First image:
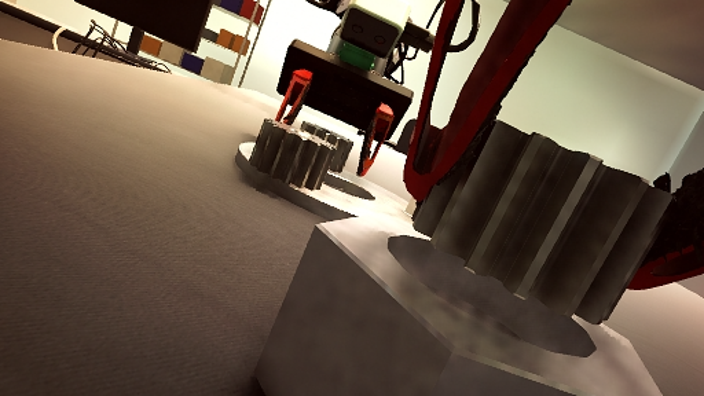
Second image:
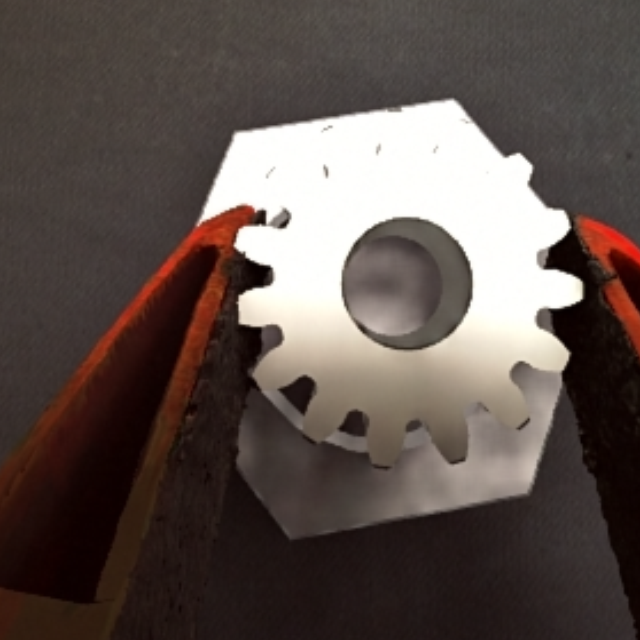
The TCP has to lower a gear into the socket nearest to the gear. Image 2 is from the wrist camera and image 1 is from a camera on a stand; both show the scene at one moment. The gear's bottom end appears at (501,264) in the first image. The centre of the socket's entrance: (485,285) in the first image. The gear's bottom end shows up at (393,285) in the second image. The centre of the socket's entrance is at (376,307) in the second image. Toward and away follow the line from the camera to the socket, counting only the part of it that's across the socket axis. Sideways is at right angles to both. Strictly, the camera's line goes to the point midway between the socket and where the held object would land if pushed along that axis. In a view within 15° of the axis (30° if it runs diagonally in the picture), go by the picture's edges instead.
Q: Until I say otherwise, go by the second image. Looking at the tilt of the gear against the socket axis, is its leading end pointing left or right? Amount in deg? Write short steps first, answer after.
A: Leading end at (393,285)
20 mm back along its center line: (403,283)
If it were straight, that would be at (401,284)
The difference has a component of 2.1 px right
At about 7.96 px/mm, that's 2.1 / 7.96 = 0.3 mm
Its tail end leans asin(0.3 / 20) = 1° that way, so its leading end points left
=> 1° left

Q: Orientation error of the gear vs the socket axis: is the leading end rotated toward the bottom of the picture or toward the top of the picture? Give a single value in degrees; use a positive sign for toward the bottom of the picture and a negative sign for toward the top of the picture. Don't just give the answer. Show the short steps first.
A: Leading end at (393,285)
20 mm back along its center line: (403,283)
If it were straight, that would be at (401,284)
The difference has a component of 1.1 px toward the top of the picture
At about 8.03 px/mm, that's 1.1 / 8.03 = 0.1 mm
Its tail end leans asin(0.1 / 20) = 0° that way
=> 0

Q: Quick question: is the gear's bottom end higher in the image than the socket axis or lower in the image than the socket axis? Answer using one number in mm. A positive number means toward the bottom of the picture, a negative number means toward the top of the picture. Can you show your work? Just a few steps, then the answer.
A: Leading end at (393,285), socket at (376,307)
Gap along the axis ≈ 4.7 mm
Pushed straight in, it lands at (391,285)
Its miss has a component of 22.4 px toward the top of the picture
Scale that way ≈ 6.33 px/mm
Offset = 22.4 / 6.33 = 3.5 mm
=> -3.5
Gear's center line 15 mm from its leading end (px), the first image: (535,200)
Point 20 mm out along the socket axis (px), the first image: (530,198)
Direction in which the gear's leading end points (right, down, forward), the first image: [-0.40, 0.90, 0.18]
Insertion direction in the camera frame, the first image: [-0.39, 0.90, 0.19]
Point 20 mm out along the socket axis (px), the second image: (381,311)
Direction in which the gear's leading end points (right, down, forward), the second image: [-0.04, 0.17, 0.99]
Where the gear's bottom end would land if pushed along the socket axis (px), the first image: (491,283)
